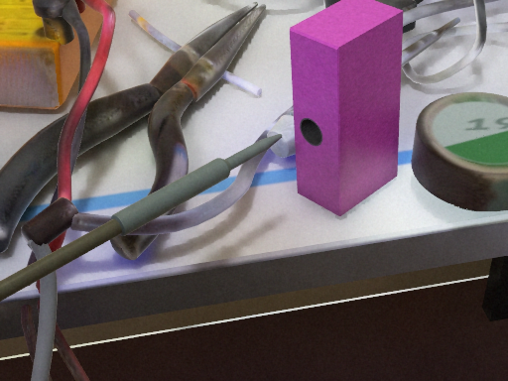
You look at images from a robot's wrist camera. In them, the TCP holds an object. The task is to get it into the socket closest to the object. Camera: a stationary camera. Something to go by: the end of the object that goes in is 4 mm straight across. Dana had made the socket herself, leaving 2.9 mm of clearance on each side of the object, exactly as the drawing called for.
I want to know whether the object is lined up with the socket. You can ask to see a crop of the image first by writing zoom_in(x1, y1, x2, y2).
zoom_in(210, 60, 350, 200)
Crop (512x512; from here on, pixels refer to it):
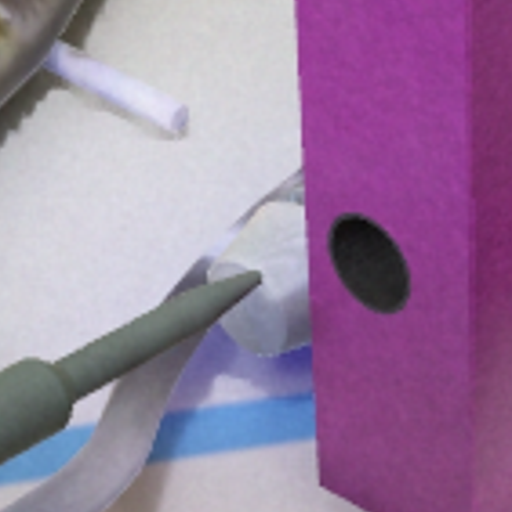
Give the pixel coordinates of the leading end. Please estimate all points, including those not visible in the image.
(259, 275)
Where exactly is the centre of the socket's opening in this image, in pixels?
(368, 263)
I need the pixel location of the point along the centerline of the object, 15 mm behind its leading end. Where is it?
(142, 339)
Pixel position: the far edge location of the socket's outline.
(343, 279)
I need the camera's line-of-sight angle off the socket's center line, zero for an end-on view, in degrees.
54°
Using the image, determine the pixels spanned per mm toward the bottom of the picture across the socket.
10.4
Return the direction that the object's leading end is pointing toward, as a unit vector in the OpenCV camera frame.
[0.73, -0.43, 0.53]
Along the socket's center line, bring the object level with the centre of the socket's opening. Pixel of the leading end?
(348, 220)
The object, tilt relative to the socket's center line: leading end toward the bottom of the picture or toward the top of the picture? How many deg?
down, 2°
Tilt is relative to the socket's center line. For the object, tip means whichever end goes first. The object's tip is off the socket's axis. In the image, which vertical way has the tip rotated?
Down
